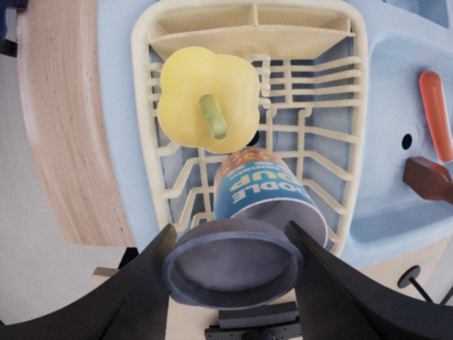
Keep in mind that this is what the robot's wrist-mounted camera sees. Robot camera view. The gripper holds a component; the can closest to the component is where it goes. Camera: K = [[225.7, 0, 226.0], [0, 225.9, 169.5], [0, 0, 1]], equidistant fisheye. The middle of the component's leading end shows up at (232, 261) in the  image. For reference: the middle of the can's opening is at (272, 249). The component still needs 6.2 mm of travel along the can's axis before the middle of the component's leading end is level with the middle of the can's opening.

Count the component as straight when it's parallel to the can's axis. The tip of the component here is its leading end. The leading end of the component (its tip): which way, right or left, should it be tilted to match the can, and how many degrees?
Left, 3°
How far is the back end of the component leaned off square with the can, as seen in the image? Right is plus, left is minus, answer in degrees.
-3°
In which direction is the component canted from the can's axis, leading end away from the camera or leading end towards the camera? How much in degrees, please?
Towards, 8°
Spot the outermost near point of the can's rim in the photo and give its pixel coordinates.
(266, 200)
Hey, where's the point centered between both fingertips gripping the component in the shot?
(228, 227)
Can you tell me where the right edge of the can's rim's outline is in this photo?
(326, 234)
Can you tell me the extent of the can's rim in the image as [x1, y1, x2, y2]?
[215, 199, 325, 284]
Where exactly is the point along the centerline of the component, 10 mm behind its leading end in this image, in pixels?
(233, 278)
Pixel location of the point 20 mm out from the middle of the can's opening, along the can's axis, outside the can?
(281, 277)
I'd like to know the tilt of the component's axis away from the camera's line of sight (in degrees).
53°
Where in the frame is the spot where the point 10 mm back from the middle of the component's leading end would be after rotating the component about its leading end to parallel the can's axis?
(233, 276)
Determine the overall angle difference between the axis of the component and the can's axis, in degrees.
8°
